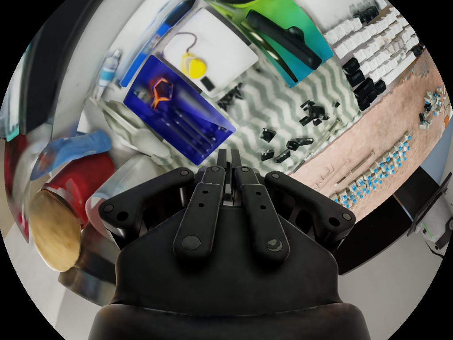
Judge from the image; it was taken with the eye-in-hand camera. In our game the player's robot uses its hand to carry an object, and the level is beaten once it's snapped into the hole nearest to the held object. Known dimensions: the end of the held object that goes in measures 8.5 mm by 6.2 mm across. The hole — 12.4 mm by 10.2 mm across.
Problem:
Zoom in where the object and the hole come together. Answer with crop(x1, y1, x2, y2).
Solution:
crop(180, 150, 280, 250)
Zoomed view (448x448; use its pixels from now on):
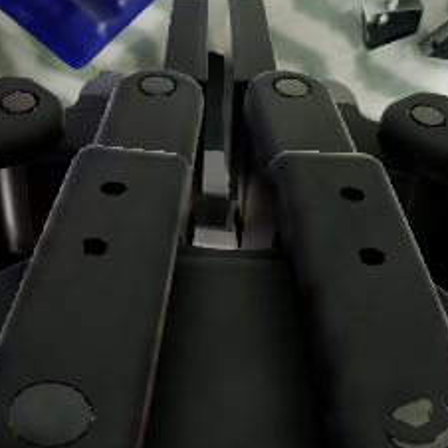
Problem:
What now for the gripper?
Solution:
Roll the object 26° anticlockwise, as seen from its tail end. Then push it straight in.
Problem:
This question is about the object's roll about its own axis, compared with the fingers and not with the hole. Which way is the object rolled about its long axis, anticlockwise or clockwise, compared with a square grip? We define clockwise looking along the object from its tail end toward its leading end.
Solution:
Clockwise
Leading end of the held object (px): [214, 146]
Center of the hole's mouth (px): [204, 209]
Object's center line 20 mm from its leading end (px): [224, 66]
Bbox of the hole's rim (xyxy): [175, 192, 231, 228]
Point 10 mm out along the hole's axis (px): [208, 177]
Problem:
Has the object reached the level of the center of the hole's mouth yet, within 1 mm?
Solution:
No
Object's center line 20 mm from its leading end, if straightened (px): [224, 67]
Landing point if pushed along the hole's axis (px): [205, 210]
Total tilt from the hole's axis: 1°
